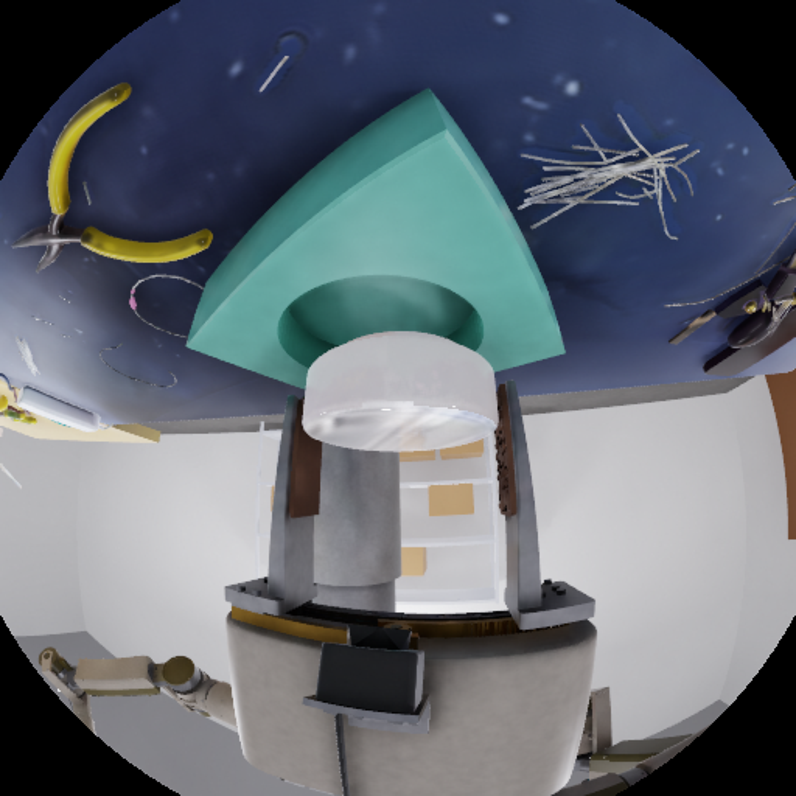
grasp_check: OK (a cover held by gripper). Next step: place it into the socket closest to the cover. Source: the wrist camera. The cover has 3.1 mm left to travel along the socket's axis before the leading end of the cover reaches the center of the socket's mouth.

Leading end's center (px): (400, 368)
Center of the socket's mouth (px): (380, 343)
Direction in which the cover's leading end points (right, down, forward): [0.00, -0.94, 0.34]
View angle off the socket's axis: 61 degrees
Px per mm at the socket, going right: 2.6
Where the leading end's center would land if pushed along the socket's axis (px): (400, 362)
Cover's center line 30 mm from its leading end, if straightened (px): (402, 436)
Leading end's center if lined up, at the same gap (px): (380, 350)

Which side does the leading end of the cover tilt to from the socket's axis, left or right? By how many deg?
Right, 1 degree

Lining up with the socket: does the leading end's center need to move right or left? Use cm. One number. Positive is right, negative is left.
-0.83

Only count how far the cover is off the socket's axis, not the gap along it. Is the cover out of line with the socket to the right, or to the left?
right

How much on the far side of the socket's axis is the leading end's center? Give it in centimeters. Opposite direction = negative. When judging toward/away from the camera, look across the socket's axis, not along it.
1.67
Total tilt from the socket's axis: 1 degree
